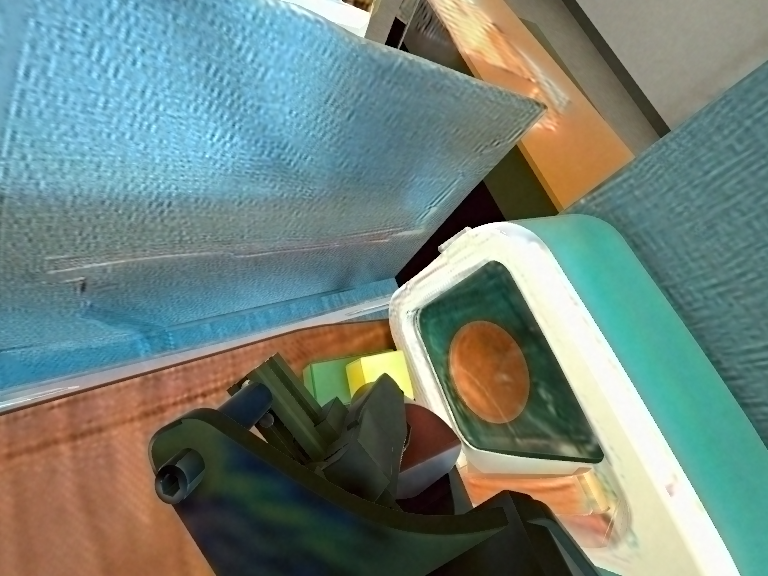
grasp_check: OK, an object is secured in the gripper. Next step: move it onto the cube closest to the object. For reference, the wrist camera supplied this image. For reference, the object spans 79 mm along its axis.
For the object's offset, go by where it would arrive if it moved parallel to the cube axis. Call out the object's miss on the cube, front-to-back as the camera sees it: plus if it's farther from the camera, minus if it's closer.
-13 mm
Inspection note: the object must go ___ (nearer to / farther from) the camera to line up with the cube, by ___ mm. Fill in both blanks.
Farther from, 13 mm
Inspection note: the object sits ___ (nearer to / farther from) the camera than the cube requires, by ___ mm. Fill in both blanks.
Nearer to, 13 mm
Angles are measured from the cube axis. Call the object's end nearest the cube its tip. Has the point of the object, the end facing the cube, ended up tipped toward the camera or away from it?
Away from it
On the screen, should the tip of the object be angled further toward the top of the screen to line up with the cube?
No
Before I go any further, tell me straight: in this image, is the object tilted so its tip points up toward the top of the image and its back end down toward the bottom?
Yes
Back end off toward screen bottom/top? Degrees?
Toward screen bottom, 10°
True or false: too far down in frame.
True
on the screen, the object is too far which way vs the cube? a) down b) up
a
